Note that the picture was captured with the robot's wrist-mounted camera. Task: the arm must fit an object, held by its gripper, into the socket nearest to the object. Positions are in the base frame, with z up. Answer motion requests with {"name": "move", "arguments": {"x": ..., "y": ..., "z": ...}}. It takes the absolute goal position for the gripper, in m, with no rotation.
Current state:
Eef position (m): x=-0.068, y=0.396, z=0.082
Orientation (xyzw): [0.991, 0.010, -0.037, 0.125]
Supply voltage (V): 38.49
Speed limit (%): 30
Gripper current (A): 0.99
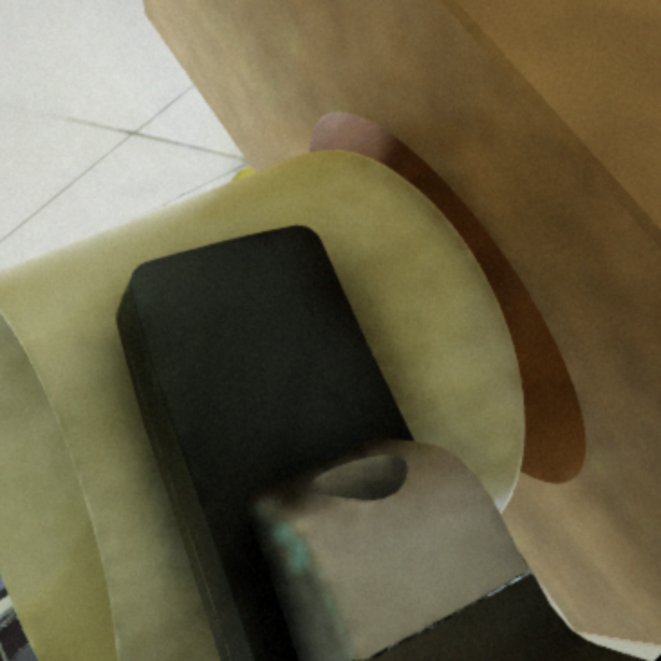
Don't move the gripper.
{"name": "move", "arguments": {"x": -0.068, "y": 0.396, "z": 0.082}}
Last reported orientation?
[0.991, 0.010, -0.037, 0.125]
